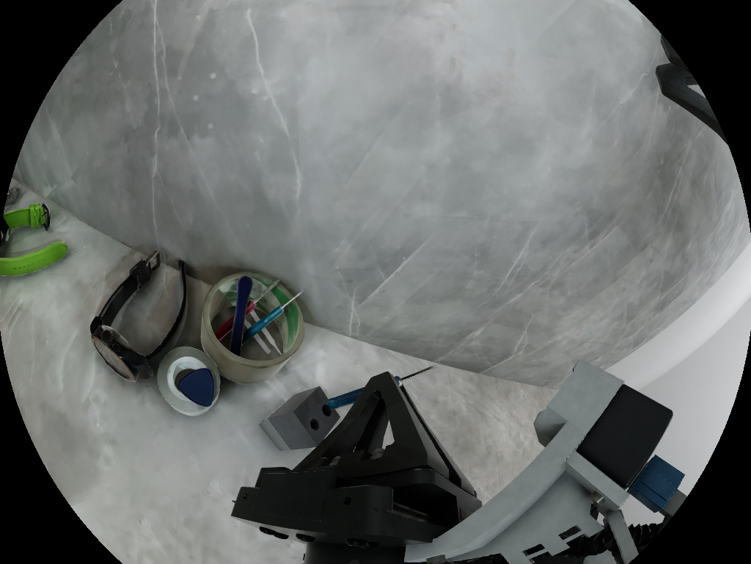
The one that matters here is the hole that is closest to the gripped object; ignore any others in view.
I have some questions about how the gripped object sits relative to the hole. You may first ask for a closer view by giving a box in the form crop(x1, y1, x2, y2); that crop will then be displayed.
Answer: crop(250, 360, 350, 460)
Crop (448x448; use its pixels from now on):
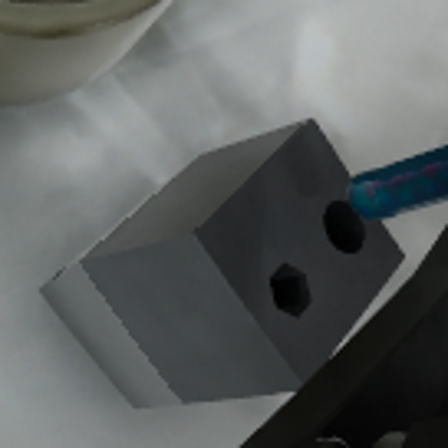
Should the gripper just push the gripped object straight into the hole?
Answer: Not yet. Swing the gripped object's back end 4° to the near side, pivoting on its leading end. Shift the gripped object 3.7 mm toward the bottom of the picture and 3.6 mm to the far side. Then slide it straight in.
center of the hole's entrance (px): [344, 227]
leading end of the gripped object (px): [356, 200]
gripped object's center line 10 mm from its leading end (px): [407, 184]
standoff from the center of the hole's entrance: 7.3 mm
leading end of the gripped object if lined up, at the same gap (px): [378, 218]
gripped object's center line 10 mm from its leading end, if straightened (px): [405, 185]
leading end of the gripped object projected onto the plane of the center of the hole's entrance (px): [322, 209]
